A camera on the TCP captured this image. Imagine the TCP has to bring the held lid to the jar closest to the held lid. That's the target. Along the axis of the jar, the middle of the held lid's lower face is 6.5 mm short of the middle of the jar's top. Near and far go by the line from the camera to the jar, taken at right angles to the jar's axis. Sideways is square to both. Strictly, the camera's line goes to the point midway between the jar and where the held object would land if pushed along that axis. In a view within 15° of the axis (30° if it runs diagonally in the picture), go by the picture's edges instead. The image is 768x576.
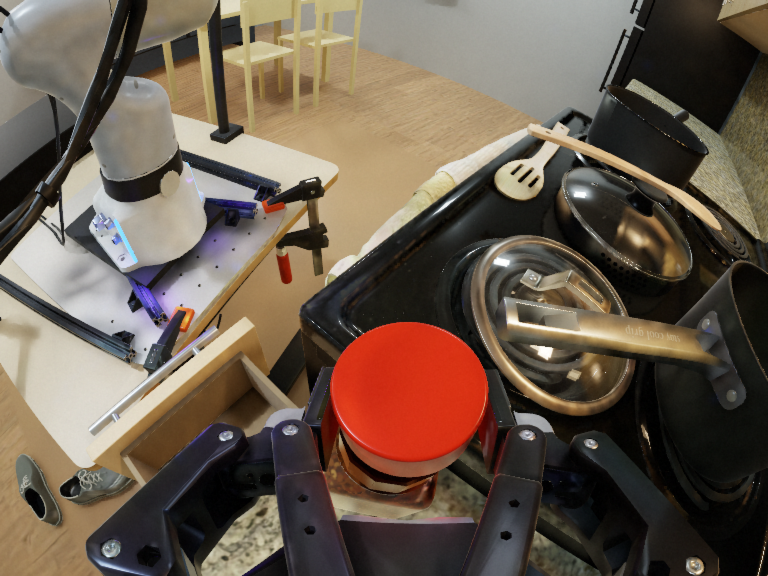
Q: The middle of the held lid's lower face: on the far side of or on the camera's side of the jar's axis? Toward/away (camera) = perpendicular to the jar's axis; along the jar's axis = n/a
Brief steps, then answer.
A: Lower end at (408, 413), jar at (398, 428)
Gap along the axis ≈ 6.5 mm
Pushed straight on, it lands at (405, 418)
Its miss has a component of 12.1 px away from the camera
Scale that way ≈ 2.22 px/mm
Offset = 12.1 / 2.22 = 5.5 mm
Answer: Far side
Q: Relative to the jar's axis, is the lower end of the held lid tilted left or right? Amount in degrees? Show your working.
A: Lower end at (408, 413)
20 mm back along its center line: (409, 395)
If it were straight, that would be at (417, 396)
The difference has a component of 8.2 px left
At about 2.77 px/mm, that's 8.2 / 2.77 = 3.0 mm
Its upper end leans asin(3.0 / 20) = 9° that way, so its lower end points right
Answer: 9° right
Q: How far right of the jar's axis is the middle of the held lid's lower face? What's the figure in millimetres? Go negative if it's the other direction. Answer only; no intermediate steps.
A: 0.1
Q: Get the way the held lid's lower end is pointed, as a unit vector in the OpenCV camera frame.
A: [0.04, 0.63, 0.77]
